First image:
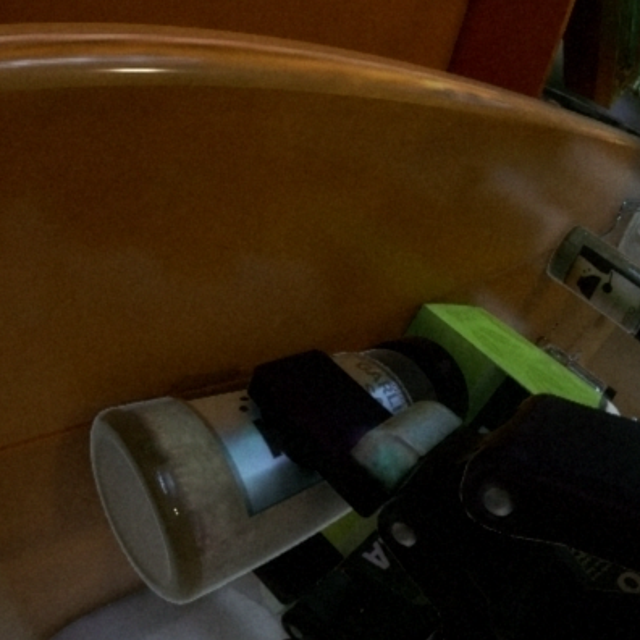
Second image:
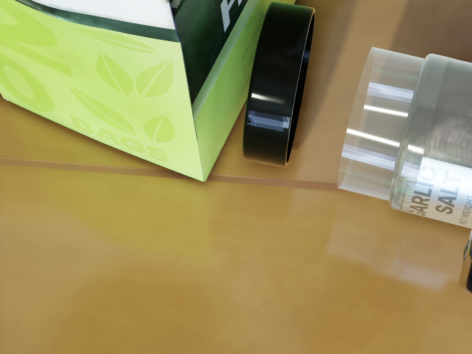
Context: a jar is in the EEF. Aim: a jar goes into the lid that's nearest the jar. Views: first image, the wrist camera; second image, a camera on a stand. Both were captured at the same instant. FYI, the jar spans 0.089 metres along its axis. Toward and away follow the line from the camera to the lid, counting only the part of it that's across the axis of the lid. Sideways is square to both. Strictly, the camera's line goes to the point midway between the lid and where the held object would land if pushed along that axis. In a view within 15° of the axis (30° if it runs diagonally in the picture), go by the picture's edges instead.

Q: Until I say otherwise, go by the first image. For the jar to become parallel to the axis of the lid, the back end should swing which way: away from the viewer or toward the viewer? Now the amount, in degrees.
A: 6.0° away

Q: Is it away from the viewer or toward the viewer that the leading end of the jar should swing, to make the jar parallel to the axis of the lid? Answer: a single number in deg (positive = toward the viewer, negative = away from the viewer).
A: +6.0

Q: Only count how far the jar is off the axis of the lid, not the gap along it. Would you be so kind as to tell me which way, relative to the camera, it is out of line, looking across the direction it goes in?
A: Toward the camera

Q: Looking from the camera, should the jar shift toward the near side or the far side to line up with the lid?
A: Far side
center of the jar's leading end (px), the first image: (386, 407)
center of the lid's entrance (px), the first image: (399, 400)
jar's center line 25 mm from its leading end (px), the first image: (336, 431)
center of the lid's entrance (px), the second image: (300, 88)
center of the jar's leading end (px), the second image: (355, 118)
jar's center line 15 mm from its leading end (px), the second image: (410, 131)
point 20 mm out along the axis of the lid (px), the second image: (371, 101)
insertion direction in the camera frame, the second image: [-0.98, -0.18, 0.09]
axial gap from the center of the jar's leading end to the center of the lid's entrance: 1.7 cm
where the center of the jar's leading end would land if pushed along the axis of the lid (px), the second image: (295, 107)
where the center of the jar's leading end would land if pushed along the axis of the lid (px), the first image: (416, 392)
